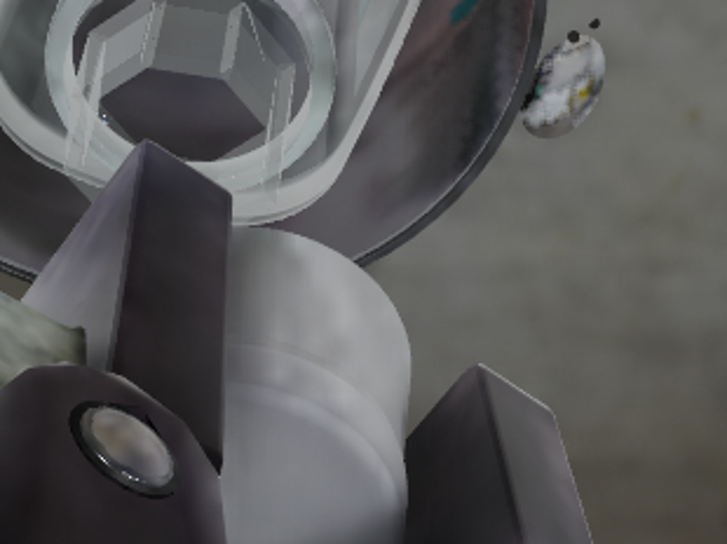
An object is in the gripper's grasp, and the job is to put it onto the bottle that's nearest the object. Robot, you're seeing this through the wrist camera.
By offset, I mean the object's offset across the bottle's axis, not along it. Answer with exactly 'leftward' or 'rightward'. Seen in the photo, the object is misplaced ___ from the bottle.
rightward
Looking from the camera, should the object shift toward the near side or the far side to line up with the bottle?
Near side
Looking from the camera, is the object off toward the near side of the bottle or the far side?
Far side
